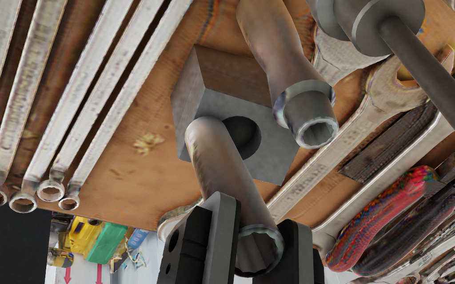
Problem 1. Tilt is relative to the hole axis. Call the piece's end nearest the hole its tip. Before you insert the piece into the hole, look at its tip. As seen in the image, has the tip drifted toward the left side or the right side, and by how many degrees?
The left side, 4 degrees
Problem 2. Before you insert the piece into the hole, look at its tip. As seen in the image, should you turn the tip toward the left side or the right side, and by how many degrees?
The right side, 4 degrees
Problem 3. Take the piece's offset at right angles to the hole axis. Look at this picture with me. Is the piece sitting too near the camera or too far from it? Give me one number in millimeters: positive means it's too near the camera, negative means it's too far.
+6 mm
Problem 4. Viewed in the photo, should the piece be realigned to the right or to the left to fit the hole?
Right
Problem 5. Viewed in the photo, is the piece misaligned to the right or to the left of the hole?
Left
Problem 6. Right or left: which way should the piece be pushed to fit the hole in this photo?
It should be pushed to the right.
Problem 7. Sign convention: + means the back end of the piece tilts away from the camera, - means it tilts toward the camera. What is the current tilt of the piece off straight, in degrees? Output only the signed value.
-3
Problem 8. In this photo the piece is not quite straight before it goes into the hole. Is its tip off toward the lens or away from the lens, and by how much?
Away from the lens, 3°
